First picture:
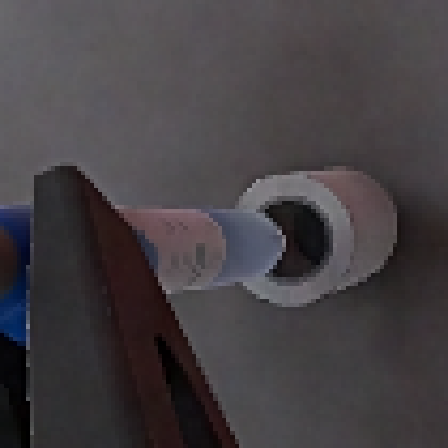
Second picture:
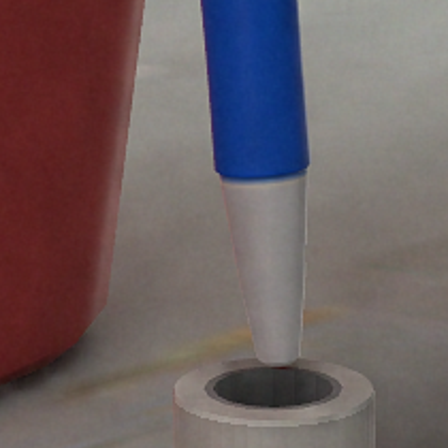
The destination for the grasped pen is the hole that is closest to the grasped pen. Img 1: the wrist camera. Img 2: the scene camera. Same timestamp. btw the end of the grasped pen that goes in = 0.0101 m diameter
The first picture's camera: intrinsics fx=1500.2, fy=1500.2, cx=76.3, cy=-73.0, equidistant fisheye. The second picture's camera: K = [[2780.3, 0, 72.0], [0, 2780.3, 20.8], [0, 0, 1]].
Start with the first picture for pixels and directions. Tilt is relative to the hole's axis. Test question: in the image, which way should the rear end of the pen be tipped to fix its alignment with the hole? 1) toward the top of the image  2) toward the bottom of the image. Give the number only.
2

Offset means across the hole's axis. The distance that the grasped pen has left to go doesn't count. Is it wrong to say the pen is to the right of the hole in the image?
Yes

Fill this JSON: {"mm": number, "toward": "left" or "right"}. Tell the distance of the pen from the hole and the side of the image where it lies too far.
{"mm": 2, "toward": "left"}

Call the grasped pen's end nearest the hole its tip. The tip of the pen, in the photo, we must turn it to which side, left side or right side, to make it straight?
right
